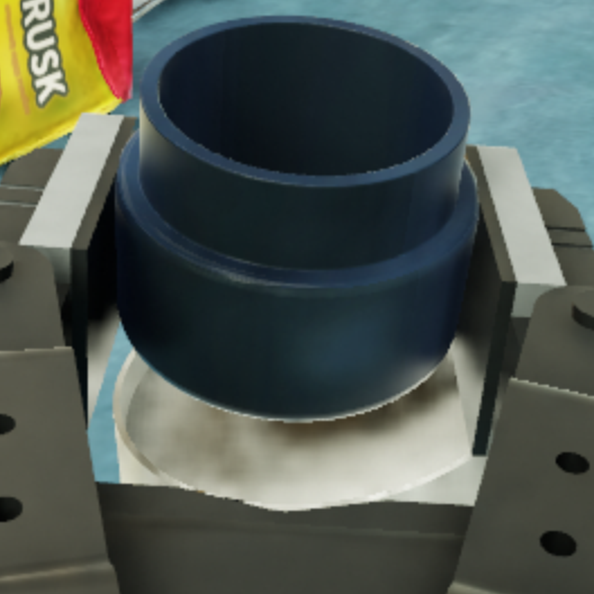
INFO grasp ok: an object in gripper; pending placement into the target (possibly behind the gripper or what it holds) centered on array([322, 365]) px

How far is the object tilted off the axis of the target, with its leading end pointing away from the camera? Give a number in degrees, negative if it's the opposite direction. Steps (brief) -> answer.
If it were straight, the object would be seen about 58° from end-on
It's seen about 50° from end-on
Its rear end leans 58 - 50 = 8° toward the camera, so its leading end points away from the camera
Final answer: +8
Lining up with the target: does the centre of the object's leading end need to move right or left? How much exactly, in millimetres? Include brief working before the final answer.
Leading end at (288, 308), target at (322, 365)
Gap along the axis ≈ 9.1 mm
Pushed straight in, it lands at (297, 368)
Its miss has a component of 24.9 px left
Scale that way ≈ 7.88 px/mm
Offset = 24.9 / 7.88 = 3.2 mm
Final answer: 3.2 mm right
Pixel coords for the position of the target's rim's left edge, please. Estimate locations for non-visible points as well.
(118, 396)
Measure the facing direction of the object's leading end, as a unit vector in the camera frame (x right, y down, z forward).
[-0.10, 0.80, 0.59]
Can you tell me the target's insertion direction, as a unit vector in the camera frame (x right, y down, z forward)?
[0.10, 0.87, 0.49]
